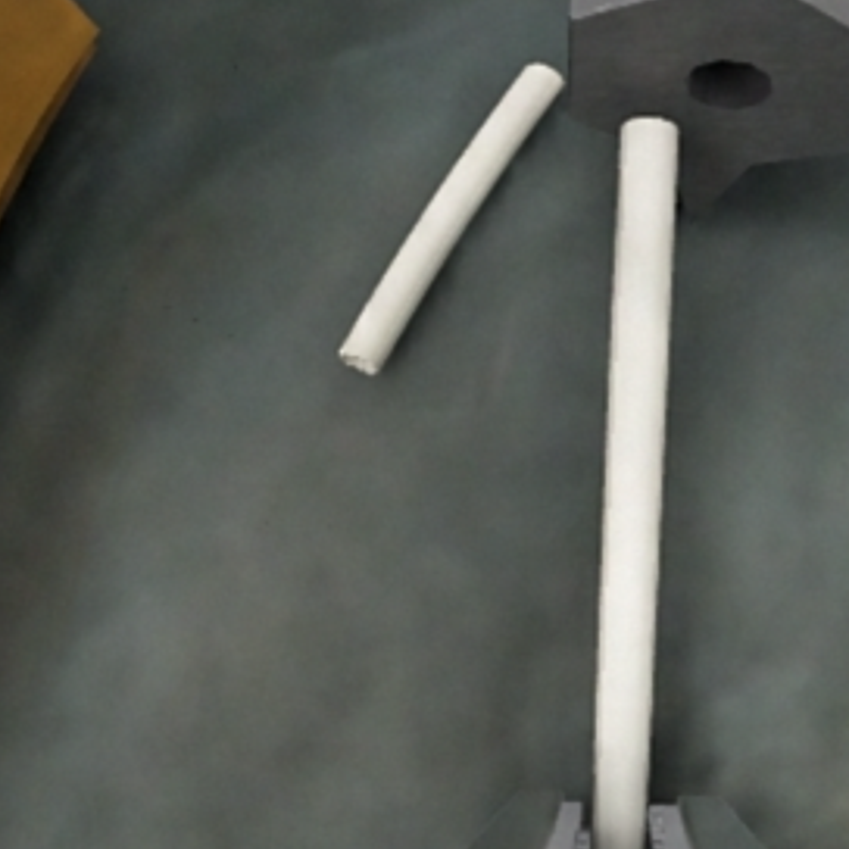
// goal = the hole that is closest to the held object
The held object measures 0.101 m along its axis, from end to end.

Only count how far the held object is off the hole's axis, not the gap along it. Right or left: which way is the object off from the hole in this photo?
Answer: It's off to the left.

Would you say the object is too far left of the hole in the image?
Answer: Yes

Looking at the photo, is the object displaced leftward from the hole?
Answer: Yes

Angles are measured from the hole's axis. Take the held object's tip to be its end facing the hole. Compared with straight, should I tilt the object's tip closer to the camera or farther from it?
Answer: Farther from the camera.

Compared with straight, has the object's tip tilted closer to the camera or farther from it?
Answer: Closer to the camera.

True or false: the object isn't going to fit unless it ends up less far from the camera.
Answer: True

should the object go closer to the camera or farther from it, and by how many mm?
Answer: closer to the camera, 3.2 mm
